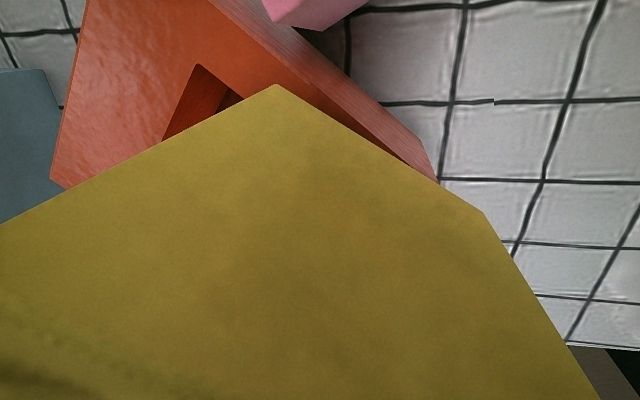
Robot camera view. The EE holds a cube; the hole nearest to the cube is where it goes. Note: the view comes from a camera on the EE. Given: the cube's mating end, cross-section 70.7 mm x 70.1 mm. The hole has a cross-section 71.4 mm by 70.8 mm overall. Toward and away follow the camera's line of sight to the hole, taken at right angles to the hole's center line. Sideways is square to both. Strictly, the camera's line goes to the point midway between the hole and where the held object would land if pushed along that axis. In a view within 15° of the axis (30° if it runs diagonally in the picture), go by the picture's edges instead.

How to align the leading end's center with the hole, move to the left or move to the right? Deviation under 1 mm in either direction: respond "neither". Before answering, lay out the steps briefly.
Leading end at (324, 231), hole at (240, 205)
Gap along the axis ≈ 8.3 mm
Pushed straight in, it lands at (327, 218)
Its miss has a component of 82.5 px to the right
Scale that way ≈ 2.68 px/mm
Offset = 82.5 / 2.68 = 30.8 mm
Final answer: Left

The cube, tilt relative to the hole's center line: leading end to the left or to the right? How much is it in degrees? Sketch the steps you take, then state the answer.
Leading end at (324, 231)
50 mm back along its center line: (286, 383)
If it were straight, that would be at (281, 379)
The difference has a component of 6.6 px to the right
At about 5.06 px/mm, that's 6.6 / 5.06 = 1.3 mm
Its tail end leans asin(1.3 / 50) = 1° that way, so its leading end points to the left
Final answer: 1° left

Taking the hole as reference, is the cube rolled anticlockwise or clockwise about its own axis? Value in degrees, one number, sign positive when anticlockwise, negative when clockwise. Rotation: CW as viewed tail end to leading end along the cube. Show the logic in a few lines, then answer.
Across its leading end, its midline runs from (231, 179) to (408, 279)
Matched to the hole, that would run from (237, 169) to (399, 286)
So it's rolled about 7° anticlockwise
Final answer: 7

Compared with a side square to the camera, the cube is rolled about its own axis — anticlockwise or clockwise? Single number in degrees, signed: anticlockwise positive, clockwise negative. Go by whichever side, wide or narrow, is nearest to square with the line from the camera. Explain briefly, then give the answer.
Across its leading end, its midline runs from (231, 179) to (408, 279)
Square to the camera, that would run from (225, 207) to (425, 257)
So it's rolled about 19° clockwise
Final answer: -19

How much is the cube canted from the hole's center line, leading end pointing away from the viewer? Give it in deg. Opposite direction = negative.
0

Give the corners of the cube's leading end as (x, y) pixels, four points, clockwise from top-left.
(275, 81), (484, 211), (354, 327), (201, 247)

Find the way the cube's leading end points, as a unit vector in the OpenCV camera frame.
[0.16, -0.49, 0.85]
